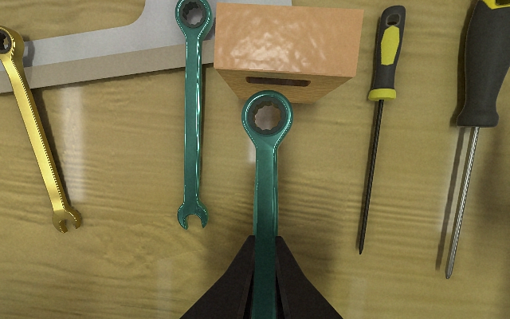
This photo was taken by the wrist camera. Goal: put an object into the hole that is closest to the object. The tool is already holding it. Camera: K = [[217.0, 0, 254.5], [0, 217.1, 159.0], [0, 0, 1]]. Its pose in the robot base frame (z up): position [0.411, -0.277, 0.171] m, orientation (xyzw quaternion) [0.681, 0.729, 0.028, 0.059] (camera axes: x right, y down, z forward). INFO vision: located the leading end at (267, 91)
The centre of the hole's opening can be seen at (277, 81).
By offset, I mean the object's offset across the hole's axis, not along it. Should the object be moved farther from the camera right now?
No
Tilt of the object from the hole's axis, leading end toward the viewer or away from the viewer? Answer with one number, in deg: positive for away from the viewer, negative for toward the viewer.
8
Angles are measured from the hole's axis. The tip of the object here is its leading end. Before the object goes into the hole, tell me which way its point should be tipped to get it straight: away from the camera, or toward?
Toward
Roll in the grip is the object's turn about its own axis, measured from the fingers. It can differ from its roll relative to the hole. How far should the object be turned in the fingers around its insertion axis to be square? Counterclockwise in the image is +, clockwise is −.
-6°
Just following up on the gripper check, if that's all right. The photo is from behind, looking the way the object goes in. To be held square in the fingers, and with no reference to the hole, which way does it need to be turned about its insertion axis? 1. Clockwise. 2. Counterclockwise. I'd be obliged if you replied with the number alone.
1
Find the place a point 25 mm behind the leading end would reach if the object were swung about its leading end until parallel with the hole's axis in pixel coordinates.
(263, 142)
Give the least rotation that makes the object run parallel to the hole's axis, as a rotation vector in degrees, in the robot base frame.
[0, 8, -3]
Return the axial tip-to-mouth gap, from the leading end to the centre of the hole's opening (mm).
4 mm
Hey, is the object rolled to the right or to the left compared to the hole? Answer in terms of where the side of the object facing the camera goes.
left
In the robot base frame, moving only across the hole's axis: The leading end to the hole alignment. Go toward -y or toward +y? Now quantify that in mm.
+y, 4 mm
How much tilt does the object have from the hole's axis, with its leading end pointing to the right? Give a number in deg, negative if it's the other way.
-4
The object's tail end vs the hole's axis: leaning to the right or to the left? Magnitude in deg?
right, 4°
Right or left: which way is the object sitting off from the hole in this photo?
left
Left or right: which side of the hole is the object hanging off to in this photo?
left
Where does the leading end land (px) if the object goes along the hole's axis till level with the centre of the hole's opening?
(268, 83)
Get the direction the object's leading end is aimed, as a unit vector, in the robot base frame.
[-0.99, -0.05, -0.14]
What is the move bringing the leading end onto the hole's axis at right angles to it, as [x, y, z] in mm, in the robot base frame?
[0.0, 4.2, 3.5]
